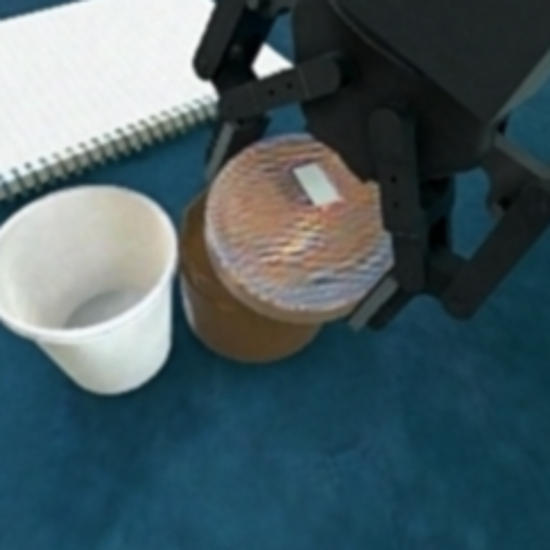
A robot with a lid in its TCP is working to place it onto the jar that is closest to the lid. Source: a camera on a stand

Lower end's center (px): (302, 230)
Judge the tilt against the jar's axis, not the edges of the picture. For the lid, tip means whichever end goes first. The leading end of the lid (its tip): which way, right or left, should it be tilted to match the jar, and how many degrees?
Right, 3°
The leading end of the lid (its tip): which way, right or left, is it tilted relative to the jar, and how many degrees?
Left, 3°
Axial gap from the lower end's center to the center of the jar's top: 18.9 mm
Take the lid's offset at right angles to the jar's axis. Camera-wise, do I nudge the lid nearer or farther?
farther
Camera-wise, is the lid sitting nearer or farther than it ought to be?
nearer
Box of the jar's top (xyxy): [180, 173, 338, 298]
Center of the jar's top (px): (260, 230)
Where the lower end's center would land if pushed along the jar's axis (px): (298, 255)
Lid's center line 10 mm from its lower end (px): (305, 220)
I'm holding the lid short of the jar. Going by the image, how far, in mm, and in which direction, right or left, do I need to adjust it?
18.8 mm, left
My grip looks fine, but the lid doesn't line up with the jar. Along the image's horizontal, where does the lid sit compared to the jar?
To the right of it.
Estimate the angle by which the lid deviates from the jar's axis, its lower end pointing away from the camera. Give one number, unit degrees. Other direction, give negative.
12
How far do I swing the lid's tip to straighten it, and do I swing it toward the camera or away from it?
12°, toward the camera
